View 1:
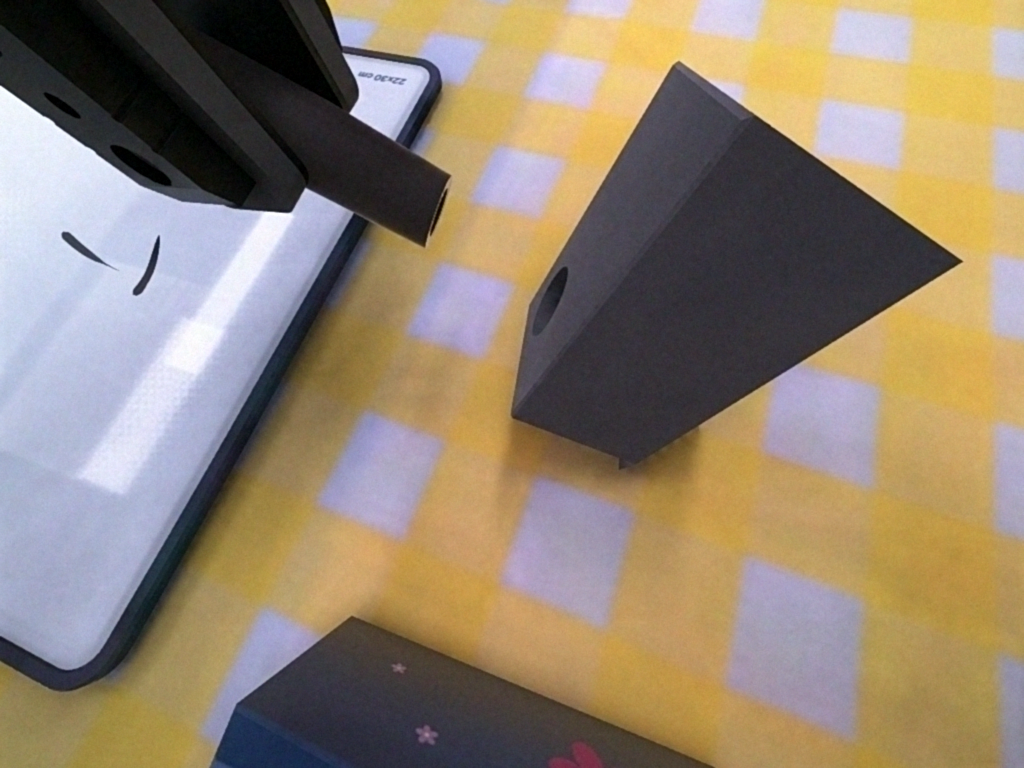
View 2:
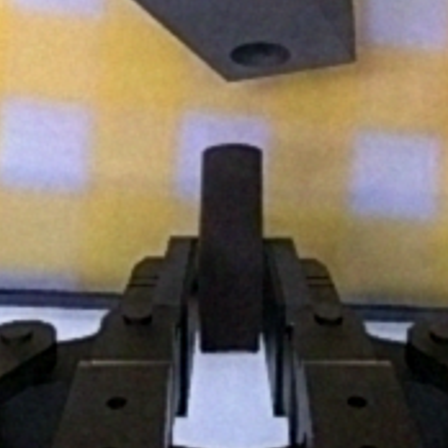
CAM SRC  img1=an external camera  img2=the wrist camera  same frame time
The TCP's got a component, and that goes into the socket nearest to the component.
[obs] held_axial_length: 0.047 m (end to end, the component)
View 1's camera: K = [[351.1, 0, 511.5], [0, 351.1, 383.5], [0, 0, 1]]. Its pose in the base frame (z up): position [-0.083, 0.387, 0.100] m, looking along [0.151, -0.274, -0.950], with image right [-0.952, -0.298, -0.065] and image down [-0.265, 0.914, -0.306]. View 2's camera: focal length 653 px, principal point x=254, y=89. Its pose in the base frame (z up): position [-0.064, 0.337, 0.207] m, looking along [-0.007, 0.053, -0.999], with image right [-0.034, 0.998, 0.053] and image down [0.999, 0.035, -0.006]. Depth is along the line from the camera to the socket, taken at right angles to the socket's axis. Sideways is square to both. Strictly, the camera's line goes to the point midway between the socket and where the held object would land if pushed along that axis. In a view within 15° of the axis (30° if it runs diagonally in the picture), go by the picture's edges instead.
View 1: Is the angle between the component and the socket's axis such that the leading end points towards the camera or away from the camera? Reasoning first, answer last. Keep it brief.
If it were straight, the component would be seen about 97° from end-on
It's seen about 93° from end-on
Its tail end leans 97 - 93 = 4° towards the camera, so its leading end points away from the camera
Answer: away
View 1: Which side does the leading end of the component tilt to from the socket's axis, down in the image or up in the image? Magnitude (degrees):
2 deg down
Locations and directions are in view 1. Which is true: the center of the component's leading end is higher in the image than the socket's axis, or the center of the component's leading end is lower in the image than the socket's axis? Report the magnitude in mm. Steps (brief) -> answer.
Leading end at x=440, y=213, socket at x=549, y=301
Gap along the axis ≈ 27.9 mm
Pushed straight in, it lands at x=560, y=272
Its miss has a component of 31.2 px up in the image
Scale that way ≈ 4.73 px/mm
Offset = 31.2 / 4.73 = 6.6 mm
Answer: 6.6 mm higher
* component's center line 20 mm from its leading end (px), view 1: x=339, y=158
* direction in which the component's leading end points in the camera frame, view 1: [0.88, 0.36, 0.31]
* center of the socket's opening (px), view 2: x=260, y=55
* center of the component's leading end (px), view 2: x=231, y=152
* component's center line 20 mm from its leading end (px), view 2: x=231, y=230
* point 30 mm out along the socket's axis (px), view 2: x=259, y=162
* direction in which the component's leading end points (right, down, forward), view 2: [-0.01, -0.89, 0.46]
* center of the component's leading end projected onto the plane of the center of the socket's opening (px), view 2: x=234, y=52
